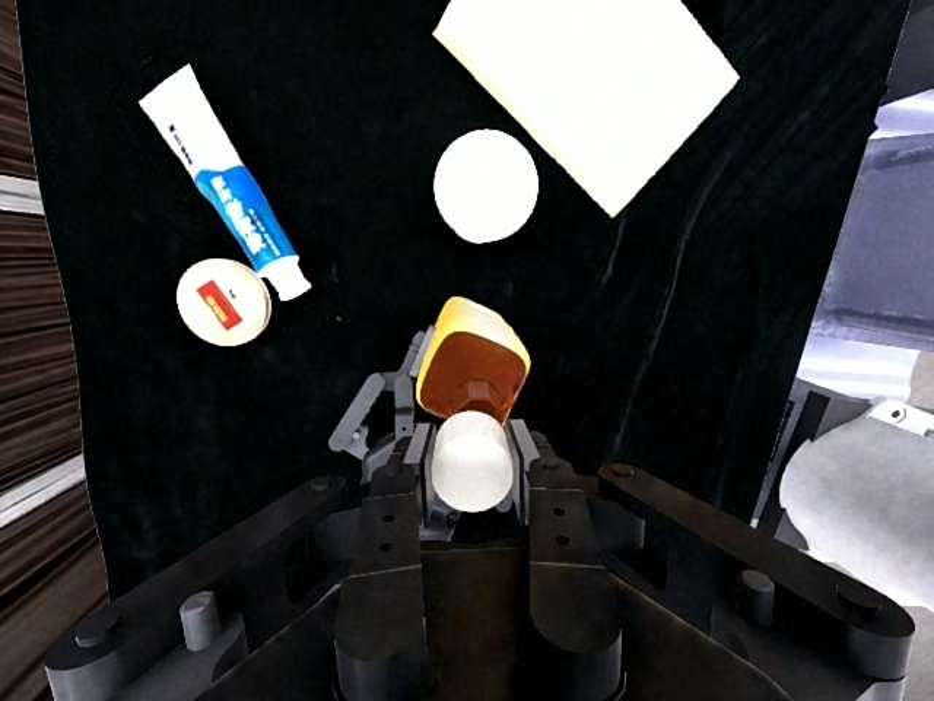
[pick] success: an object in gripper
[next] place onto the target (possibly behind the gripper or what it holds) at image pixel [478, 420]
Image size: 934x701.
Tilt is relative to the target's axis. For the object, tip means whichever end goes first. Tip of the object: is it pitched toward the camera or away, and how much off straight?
Away, 4°
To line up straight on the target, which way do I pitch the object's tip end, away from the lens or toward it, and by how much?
Toward the lens, 4°
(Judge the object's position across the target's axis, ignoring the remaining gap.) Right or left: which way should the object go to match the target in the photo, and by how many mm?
Right, 4 mm
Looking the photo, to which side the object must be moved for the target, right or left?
Right
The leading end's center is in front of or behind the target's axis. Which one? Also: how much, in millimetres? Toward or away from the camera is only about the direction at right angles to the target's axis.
behind, 4 mm
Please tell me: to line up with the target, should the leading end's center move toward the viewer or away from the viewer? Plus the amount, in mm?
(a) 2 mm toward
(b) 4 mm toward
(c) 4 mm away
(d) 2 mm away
b
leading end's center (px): (471, 445)
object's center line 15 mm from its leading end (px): (471, 461)
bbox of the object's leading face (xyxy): [435, 411, 506, 478]
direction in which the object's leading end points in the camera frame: [-0.01, -0.17, 0.99]
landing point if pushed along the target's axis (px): (469, 429)
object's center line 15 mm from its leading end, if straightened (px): (472, 464)
